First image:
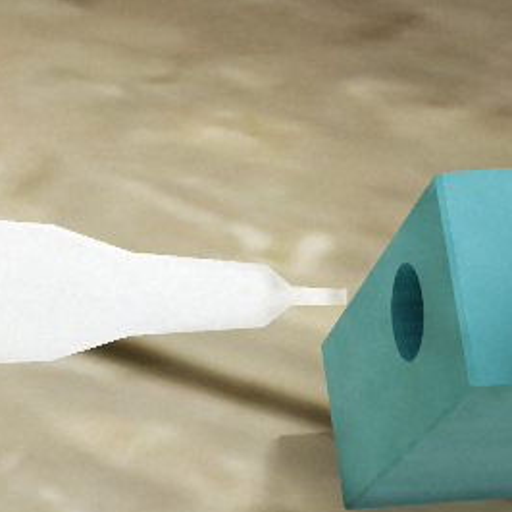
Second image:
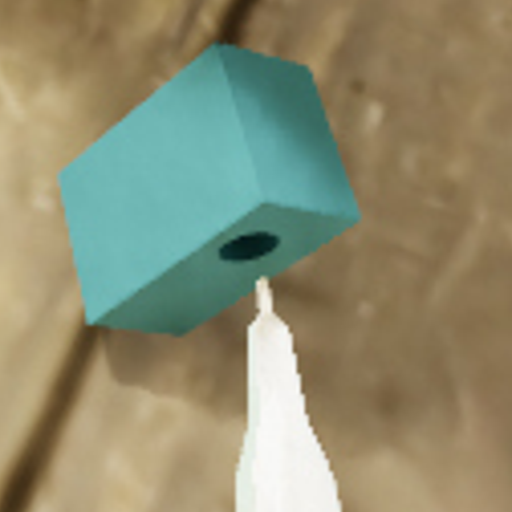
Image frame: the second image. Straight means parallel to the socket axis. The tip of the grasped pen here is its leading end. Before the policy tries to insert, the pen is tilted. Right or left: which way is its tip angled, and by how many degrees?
Right, 9.2 degrees

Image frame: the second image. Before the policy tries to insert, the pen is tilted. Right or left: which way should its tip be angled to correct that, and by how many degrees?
Left, 9.2 degrees

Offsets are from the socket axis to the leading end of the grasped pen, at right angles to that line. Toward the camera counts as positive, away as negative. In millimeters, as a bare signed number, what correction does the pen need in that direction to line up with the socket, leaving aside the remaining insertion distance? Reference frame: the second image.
-2.3

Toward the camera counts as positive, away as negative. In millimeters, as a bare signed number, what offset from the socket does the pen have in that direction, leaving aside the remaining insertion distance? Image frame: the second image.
2.3

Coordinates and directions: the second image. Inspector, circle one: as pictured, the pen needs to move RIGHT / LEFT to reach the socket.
Left

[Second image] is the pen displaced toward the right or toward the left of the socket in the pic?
toward the right

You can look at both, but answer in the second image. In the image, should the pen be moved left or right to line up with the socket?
Left
